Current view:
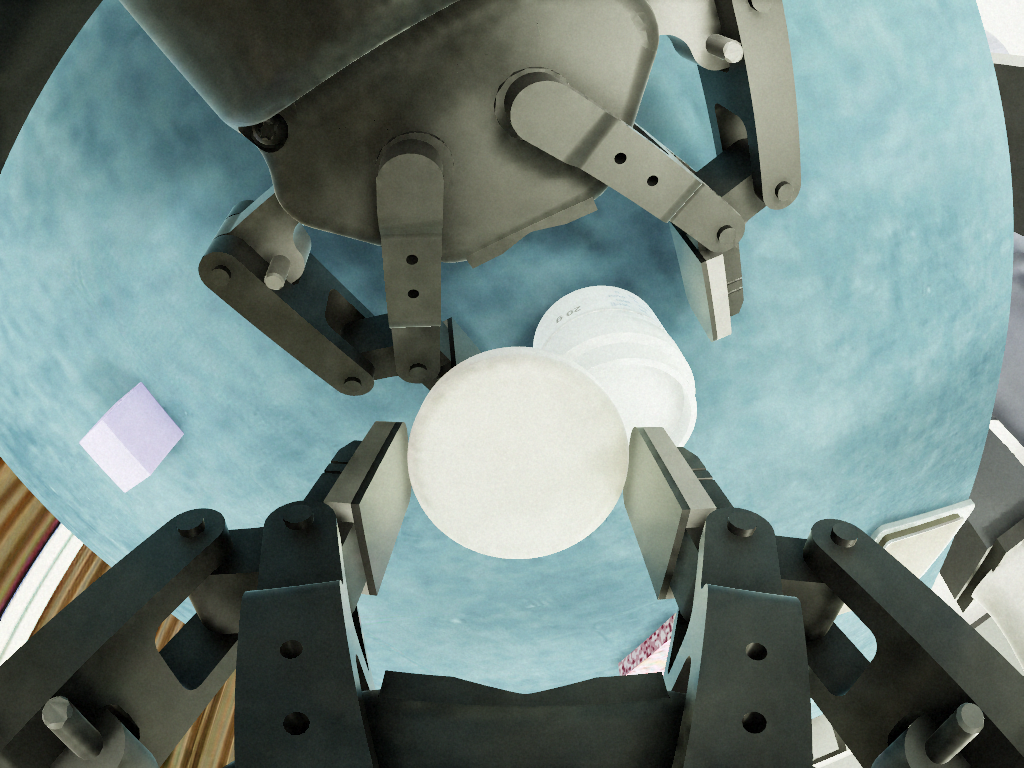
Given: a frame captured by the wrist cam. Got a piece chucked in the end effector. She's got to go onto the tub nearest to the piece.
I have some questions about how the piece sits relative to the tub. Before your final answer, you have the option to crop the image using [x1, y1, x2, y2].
[290, 150, 900, 760]
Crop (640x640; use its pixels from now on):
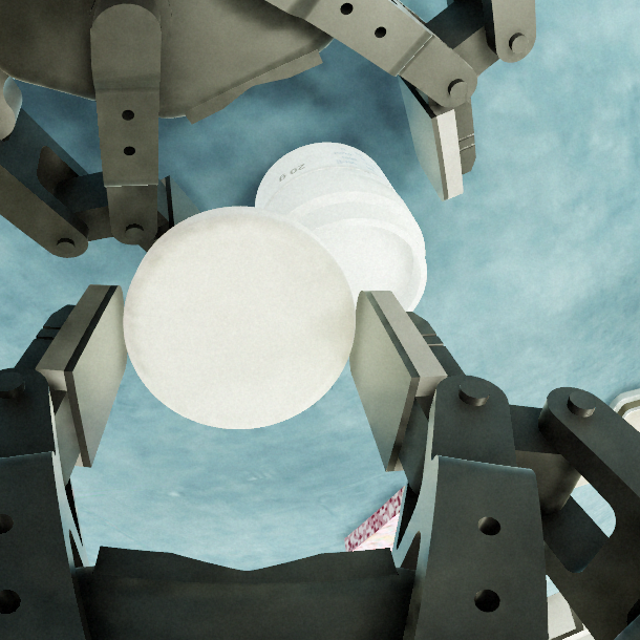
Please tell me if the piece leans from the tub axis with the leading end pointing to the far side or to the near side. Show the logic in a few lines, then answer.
If it were straight, the piece would be seen about 41° from end-on
It's seen about 22° from end-on
Its rear end leans 41 - 22 = 19° to the near side, so its leading end points to the far side
Answer: Far side
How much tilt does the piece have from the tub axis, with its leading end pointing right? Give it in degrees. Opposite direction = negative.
-4
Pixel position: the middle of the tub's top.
[349, 289]
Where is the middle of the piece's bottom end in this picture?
[239, 316]
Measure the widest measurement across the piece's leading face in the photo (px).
219
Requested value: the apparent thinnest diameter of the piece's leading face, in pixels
202
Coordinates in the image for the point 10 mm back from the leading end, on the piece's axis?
[239, 332]
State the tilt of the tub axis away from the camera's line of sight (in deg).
40
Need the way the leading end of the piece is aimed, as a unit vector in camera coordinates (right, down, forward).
[-0.01, -0.24, 0.97]
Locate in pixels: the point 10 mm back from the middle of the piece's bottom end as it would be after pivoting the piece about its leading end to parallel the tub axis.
[239, 344]
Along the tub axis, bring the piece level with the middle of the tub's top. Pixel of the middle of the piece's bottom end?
[238, 293]
